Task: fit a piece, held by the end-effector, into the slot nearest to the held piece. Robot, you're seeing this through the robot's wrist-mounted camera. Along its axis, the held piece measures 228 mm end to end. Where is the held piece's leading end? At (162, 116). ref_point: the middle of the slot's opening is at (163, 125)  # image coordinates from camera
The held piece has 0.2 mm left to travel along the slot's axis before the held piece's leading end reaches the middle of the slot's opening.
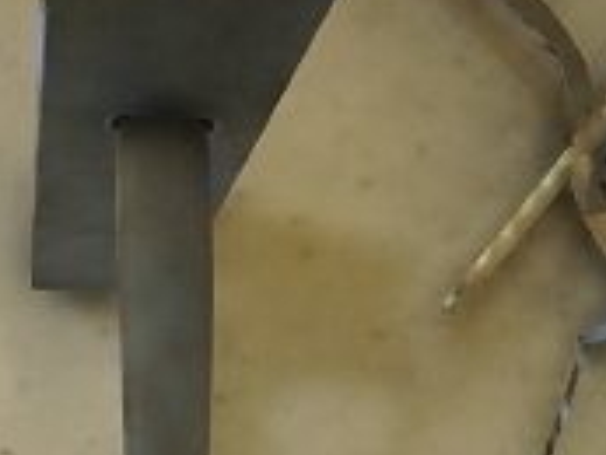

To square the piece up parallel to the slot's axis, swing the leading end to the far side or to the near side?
far side

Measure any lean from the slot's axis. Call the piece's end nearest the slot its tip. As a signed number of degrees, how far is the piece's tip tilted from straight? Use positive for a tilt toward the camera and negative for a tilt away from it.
+9°

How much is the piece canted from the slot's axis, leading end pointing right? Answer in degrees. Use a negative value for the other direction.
0

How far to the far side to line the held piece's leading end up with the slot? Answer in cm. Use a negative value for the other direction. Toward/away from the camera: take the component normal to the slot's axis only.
0.40
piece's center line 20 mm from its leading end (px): (164, 242)
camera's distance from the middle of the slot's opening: 17.5 cm
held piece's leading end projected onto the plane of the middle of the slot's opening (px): (162, 115)
